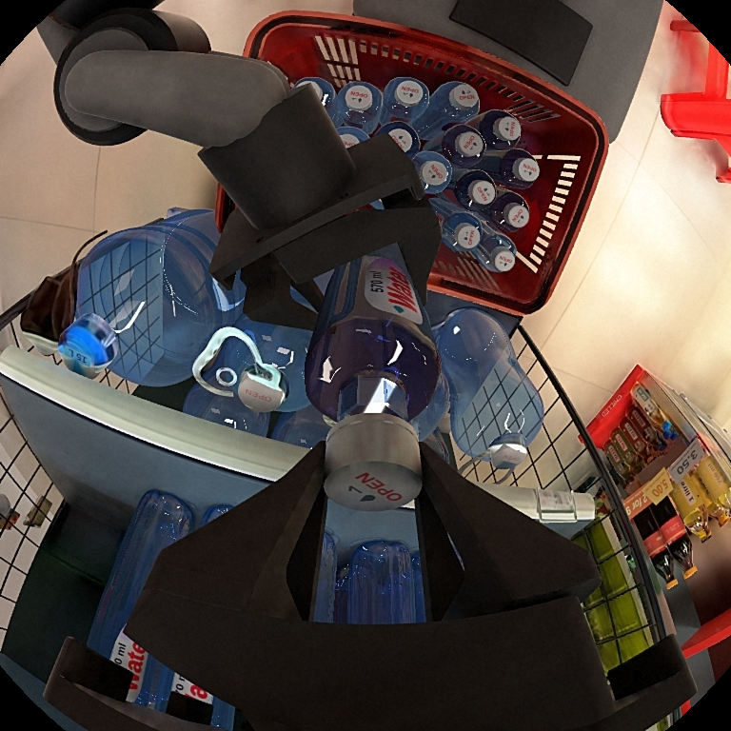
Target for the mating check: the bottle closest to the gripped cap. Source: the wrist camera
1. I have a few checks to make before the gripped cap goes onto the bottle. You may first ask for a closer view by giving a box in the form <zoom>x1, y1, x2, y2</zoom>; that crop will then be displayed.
<zoom>290, 380, 450, 540</zoom>
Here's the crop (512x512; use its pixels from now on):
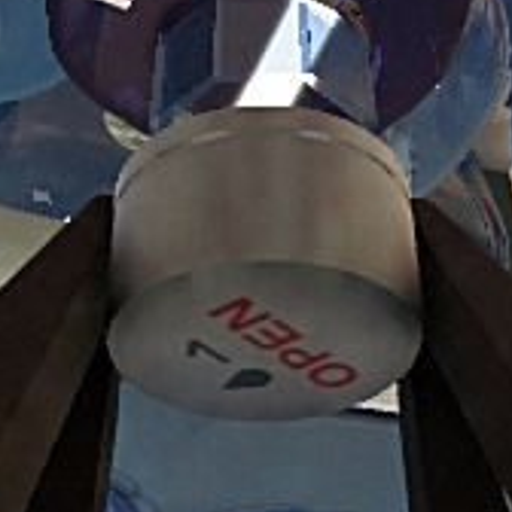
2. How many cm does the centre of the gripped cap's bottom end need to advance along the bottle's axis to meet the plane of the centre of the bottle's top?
0.54 cm
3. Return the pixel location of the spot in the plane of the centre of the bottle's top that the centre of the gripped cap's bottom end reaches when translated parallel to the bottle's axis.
(262, 168)
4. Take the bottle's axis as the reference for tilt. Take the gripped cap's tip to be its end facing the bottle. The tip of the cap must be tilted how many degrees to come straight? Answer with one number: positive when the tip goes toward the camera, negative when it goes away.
-2°
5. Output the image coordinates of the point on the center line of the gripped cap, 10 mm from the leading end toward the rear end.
(263, 278)
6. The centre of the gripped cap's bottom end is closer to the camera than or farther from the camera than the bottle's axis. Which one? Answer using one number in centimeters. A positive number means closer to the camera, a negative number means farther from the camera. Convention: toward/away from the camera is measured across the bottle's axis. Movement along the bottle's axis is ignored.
-0.20
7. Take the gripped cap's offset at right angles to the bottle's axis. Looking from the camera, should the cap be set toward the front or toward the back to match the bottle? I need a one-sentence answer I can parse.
It should be set toward the front.
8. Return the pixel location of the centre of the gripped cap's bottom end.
(262, 204)
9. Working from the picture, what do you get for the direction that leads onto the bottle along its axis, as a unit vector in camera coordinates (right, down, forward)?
[0.01, -0.58, 0.82]
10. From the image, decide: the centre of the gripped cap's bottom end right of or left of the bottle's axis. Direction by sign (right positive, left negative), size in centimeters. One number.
-0.02
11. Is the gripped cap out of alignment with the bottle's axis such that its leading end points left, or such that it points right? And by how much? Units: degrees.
0°
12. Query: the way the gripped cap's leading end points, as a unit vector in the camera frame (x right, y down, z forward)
[0.00, -0.60, 0.80]
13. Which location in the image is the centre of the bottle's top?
(263, 156)
